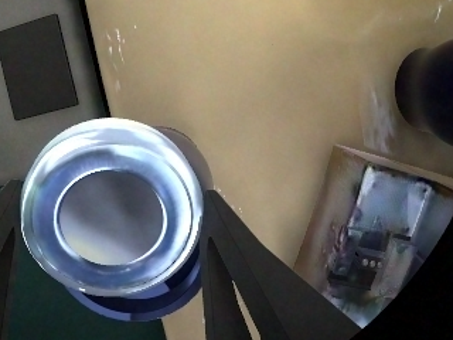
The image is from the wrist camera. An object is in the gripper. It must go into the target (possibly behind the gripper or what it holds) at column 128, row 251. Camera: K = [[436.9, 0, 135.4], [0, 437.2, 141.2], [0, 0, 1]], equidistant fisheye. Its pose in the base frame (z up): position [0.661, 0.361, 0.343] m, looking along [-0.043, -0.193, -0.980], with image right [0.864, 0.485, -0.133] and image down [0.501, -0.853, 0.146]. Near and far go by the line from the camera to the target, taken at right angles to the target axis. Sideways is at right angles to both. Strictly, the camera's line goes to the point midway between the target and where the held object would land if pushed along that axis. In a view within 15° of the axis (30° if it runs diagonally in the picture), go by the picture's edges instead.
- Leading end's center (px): [111, 203]
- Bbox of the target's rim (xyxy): [58, 180, 201, 312]
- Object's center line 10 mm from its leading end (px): [111, 215]
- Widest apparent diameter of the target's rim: 144 px
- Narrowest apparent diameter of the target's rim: 130 px
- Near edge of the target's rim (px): [160, 188]
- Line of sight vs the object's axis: 22°
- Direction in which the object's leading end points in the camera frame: [-0.06, -0.25, 0.97]
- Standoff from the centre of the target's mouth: 28.9 mm
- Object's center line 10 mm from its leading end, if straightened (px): [105, 212]
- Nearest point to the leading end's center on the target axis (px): [116, 281]
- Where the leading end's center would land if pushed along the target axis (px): [124, 183]
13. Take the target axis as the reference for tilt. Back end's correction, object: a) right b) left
b
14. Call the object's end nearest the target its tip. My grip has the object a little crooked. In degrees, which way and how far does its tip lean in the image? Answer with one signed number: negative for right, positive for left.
13°
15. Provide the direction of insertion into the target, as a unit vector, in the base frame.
[0.00, 0.00, -1.00]
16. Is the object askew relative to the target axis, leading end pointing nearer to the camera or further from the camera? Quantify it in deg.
1° nearer
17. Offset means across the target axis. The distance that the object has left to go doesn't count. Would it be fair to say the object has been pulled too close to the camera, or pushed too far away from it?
pulled
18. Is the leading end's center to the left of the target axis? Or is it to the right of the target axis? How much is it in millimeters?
14.0 mm left
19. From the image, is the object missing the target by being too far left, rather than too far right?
Yes
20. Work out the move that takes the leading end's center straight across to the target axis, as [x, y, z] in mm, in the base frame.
[16.0, -25.3, 0.0]
